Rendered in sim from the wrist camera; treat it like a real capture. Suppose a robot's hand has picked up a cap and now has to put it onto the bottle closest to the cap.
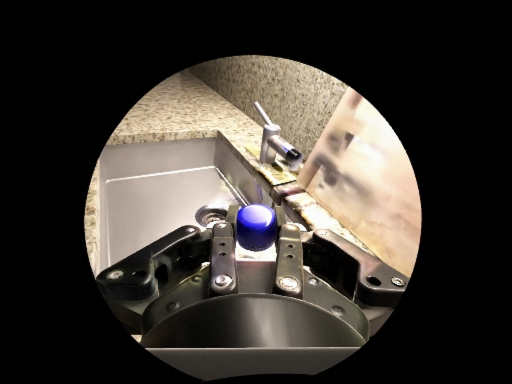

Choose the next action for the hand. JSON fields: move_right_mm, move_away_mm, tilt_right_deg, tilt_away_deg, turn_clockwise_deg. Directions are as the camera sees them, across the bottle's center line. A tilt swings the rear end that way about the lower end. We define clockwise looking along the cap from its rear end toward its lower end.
{"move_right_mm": -2.5, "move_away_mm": 3.9, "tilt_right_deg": 8, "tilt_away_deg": 0, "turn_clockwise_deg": 0}

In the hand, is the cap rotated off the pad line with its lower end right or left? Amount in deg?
2° right

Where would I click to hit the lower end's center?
x=256, y=237

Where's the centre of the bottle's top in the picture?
x=252, y=243

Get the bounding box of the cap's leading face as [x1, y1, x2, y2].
[236, 224, 275, 251]

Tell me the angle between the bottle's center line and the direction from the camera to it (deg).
43

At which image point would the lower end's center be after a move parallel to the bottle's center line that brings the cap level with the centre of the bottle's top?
x=254, y=247

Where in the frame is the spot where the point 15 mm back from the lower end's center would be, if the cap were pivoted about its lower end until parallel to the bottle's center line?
x=258, y=223
